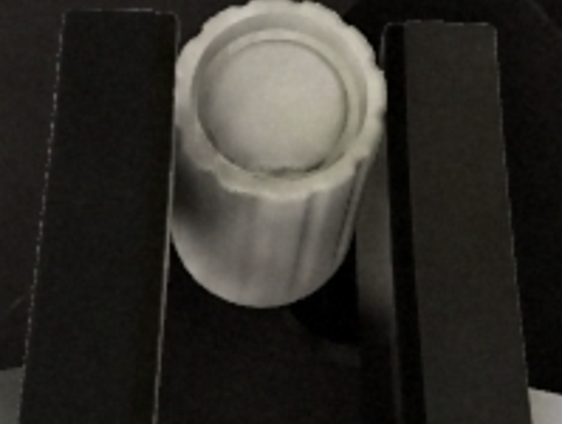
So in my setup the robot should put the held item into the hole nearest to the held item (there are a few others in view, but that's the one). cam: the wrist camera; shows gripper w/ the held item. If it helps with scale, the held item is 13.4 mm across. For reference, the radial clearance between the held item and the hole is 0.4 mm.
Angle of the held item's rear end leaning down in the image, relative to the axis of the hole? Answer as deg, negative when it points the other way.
-16
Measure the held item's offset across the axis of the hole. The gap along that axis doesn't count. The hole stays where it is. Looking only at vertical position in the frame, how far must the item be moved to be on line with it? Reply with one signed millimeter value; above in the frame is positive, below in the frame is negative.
-4.0 mm
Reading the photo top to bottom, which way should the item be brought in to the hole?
Toward the bottom
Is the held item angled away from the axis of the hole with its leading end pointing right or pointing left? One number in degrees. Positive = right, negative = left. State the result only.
-3
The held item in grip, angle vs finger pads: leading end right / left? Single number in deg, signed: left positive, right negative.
-1
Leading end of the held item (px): (262, 217)
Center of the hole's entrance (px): (367, 269)
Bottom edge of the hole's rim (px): (367, 366)
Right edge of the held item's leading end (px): (354, 218)
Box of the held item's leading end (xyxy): [170, 129, 354, 308]
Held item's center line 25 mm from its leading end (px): (277, 108)
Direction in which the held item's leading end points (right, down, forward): [-0.11, 0.39, 0.91]
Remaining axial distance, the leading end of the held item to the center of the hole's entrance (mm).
Hard to tell from nearly end-on: roughly 0 to 10 mm. A side view would help.
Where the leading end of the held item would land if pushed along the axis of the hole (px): (263, 216)
